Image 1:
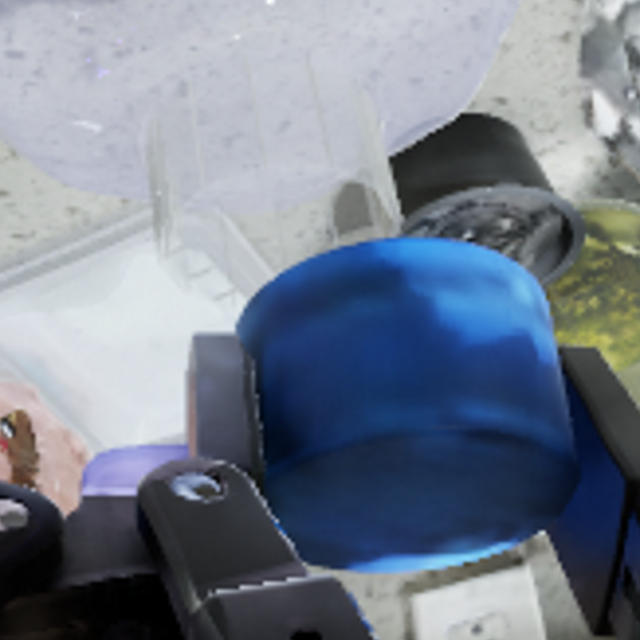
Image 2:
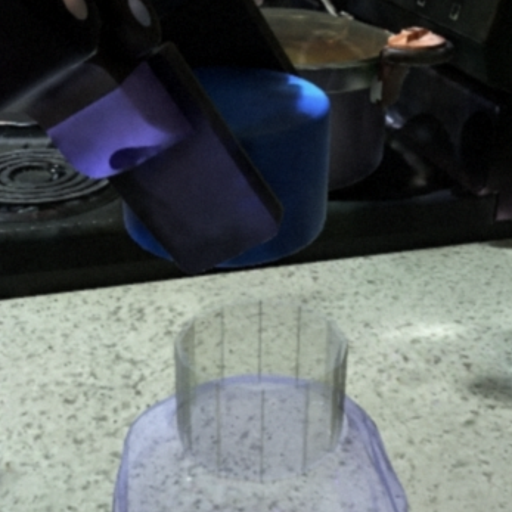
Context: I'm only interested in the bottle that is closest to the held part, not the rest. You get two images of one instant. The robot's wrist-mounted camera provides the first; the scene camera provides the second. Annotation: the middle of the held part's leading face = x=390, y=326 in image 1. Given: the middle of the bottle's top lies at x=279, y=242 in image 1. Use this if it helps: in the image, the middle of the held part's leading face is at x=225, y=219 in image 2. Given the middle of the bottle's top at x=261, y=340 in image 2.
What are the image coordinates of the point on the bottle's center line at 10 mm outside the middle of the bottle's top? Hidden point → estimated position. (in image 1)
x=288, y=298
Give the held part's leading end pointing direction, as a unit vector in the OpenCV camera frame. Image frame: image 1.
[0.01, -0.85, 0.53]
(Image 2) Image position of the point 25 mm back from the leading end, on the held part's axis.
x=224, y=106
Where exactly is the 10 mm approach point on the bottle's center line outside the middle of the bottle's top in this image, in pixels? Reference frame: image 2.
x=262, y=298
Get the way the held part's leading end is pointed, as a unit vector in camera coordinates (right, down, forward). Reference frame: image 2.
[-0.03, 0.87, 0.50]
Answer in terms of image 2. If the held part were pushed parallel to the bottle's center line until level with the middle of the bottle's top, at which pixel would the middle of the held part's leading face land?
x=226, y=310
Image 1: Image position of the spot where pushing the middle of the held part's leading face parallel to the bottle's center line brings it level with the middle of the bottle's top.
x=361, y=195
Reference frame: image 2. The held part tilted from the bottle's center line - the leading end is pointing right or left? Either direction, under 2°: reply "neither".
neither
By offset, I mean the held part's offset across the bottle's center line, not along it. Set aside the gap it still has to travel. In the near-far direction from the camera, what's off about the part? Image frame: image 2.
It's too far from the camera.
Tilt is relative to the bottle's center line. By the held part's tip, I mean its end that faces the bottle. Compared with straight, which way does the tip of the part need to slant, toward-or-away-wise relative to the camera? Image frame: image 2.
Toward the camera
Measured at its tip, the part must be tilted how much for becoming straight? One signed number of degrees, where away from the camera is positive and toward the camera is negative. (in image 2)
-4°
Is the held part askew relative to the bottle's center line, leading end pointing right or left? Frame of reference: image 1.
right
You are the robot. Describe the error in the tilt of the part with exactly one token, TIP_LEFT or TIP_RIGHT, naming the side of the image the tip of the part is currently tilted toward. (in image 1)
TIP_RIGHT
